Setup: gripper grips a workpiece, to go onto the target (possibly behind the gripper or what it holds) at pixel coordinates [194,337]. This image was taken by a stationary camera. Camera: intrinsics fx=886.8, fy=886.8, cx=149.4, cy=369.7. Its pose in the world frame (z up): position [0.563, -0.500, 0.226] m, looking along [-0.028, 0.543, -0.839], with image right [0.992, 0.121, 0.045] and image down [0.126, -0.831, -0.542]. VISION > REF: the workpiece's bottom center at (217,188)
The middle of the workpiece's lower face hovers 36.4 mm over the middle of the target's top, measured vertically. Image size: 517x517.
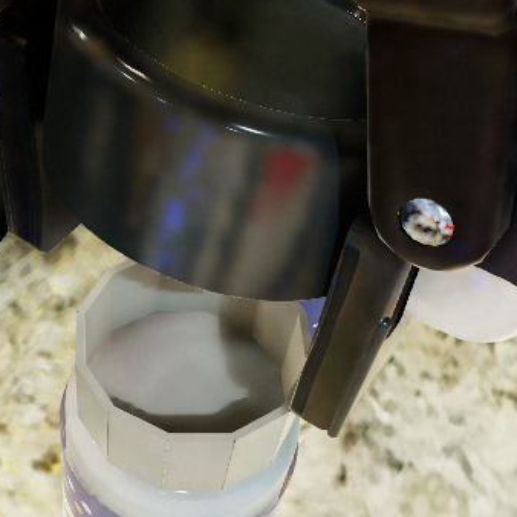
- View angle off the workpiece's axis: 60°
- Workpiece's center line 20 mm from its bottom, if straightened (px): (237,54)
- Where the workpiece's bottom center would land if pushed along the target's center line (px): (192,351)
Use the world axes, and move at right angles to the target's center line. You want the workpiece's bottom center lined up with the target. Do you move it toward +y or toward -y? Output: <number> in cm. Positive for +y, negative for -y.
0.28
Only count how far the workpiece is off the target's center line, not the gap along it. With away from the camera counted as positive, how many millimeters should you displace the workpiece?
2.8 mm
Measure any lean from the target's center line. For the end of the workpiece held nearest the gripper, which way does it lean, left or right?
right
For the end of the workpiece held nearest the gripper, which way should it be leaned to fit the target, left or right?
left
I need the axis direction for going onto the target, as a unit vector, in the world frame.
[0.00, 0.00, -1.00]
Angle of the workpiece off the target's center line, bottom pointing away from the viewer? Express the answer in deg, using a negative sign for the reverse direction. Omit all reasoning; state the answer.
-14
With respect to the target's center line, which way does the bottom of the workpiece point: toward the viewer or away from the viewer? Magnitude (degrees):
Toward, 14°
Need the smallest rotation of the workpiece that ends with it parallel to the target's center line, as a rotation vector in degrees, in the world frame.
[14, -7, 0]
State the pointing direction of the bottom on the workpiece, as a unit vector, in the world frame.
[-0.13, -0.24, -0.96]
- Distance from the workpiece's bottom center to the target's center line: 0.28 cm
